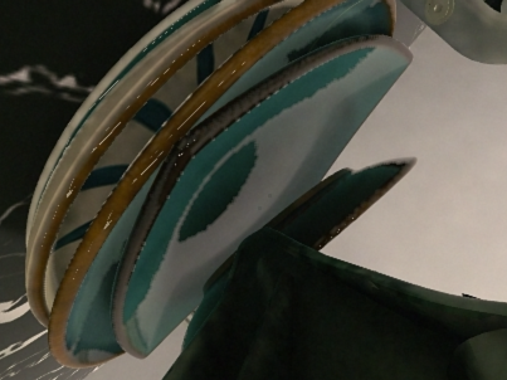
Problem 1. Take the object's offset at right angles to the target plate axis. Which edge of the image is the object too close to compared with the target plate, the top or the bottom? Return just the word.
bottom

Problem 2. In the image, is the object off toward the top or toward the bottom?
Bottom

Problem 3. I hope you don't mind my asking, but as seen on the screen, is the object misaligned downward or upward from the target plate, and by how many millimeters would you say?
Downward, 14.9 mm

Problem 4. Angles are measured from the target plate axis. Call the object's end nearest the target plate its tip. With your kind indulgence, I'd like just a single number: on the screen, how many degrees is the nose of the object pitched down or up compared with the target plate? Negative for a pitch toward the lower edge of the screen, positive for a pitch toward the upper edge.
+5°
